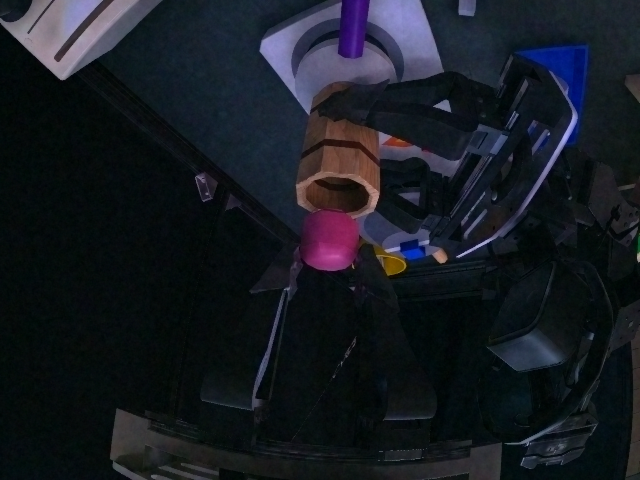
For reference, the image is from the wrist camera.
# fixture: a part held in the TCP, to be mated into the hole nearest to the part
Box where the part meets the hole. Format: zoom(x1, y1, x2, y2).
zoom(250, 130, 410, 290)
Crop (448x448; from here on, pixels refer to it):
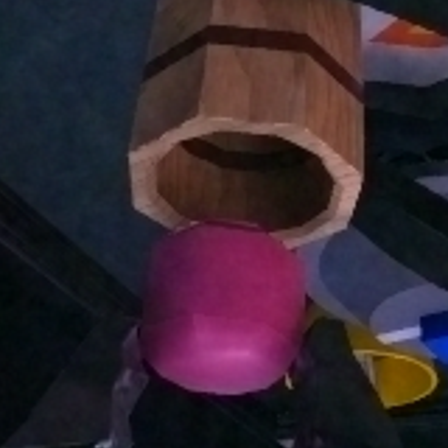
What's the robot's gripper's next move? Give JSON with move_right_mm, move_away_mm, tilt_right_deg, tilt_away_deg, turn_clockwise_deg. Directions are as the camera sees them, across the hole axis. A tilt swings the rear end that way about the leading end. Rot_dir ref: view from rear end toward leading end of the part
{"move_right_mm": 1.8, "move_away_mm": -2.4, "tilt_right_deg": 0, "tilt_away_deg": -1, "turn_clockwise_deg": 0}
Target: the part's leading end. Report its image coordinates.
(227, 246)
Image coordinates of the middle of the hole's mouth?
(242, 192)
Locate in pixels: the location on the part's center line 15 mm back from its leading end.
(221, 321)
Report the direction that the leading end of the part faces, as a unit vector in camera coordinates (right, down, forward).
[0.10, -0.90, 0.43]
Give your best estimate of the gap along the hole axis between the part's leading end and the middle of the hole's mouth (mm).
10.3
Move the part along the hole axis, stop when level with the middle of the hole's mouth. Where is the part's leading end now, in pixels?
(232, 199)
